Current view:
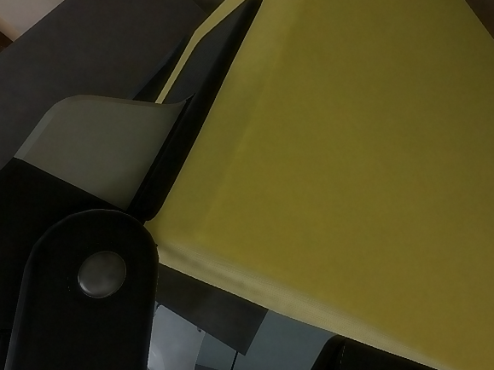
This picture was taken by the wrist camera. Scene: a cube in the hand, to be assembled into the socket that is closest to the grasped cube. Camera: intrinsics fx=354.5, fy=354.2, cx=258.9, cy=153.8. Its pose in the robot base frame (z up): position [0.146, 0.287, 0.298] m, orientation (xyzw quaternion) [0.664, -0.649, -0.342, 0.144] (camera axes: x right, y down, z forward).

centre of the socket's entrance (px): (204, 156)
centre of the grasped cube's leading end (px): (235, 172)
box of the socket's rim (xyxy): [55, 32, 306, 288]
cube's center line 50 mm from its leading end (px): (381, 140)
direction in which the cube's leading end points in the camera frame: [-0.56, 0.15, 0.81]
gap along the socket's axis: 20.1 mm
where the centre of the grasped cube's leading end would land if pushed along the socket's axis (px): (210, 178)
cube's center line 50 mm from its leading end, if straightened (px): (362, 141)
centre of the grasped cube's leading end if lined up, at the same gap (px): (228, 146)

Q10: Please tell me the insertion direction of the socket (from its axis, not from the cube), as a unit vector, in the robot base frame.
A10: [-0.63, 0.67, -0.40]

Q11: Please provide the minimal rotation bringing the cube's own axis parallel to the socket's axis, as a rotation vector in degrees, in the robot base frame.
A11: [-4, -1, 4]

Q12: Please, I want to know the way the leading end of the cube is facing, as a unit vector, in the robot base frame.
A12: [-0.59, 0.73, -0.34]

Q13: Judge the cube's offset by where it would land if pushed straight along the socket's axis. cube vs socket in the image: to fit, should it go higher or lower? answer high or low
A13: high

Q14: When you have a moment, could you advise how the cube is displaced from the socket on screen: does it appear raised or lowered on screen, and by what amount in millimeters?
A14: Lowered, 7.7 mm

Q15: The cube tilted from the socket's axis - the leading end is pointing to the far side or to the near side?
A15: near side

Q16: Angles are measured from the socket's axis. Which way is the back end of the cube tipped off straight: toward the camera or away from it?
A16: The back end is tipped away from the camera.

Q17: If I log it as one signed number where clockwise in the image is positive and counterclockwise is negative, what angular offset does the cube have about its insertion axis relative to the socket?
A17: -9°

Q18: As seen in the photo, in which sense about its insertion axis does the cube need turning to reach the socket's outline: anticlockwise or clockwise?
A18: clockwise
